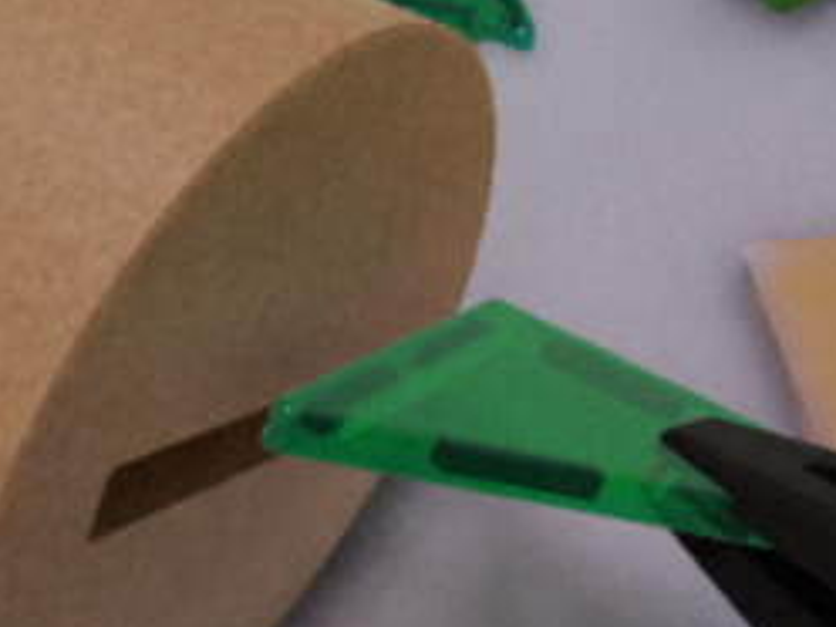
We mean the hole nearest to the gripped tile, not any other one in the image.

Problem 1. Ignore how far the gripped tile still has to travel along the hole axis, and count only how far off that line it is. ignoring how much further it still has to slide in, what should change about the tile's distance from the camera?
make it farther

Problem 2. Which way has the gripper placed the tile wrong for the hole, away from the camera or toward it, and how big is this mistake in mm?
Toward the camera, 10 mm.

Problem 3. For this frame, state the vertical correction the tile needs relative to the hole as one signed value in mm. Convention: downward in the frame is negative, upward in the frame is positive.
-17 mm

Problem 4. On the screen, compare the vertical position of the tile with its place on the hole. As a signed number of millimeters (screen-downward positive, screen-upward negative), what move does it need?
+17 mm

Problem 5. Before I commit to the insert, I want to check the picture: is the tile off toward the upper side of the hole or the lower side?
It's off toward the upper side in the picture.

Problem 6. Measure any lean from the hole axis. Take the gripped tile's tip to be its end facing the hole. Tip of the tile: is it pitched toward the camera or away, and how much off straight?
Toward, 3°

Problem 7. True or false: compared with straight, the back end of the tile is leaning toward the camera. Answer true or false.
false

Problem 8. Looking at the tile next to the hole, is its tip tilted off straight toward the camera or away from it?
Its tip is tilted off toward the camera.
